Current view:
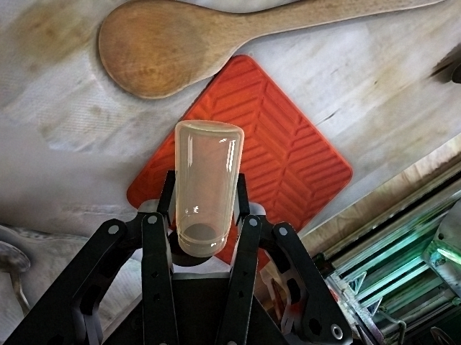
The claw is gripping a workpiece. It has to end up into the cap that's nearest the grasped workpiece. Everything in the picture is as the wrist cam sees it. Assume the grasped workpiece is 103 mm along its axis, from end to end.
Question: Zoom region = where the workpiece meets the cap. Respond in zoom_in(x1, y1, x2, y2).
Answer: zoom_in(80, 85, 340, 345)
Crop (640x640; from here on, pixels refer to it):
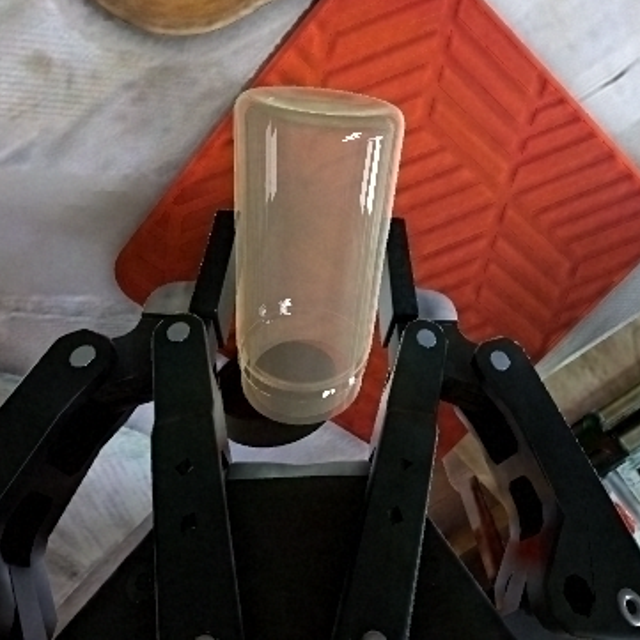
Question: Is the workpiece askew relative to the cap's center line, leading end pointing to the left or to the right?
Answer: Left
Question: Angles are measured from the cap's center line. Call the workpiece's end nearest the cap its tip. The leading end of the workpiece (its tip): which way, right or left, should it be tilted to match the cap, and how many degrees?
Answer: Right, 5°
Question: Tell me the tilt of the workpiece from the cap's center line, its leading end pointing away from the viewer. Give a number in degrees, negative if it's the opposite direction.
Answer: 9
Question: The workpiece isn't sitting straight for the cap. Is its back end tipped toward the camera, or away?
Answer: Toward
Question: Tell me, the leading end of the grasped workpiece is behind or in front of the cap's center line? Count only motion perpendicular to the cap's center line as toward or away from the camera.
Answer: In front
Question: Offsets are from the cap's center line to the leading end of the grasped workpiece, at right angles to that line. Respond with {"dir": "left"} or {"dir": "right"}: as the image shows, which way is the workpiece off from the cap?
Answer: {"dir": "right"}
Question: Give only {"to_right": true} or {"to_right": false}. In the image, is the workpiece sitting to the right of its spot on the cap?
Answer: {"to_right": true}
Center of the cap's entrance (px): [275, 375]
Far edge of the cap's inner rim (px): [274, 343]
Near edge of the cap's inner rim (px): [276, 417]
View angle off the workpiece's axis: 45°
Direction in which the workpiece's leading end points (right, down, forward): [-0.12, 0.90, 0.41]
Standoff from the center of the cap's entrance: 7.4 mm
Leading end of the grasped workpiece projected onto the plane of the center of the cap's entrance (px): [304, 390]
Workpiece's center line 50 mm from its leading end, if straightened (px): [295, 251]
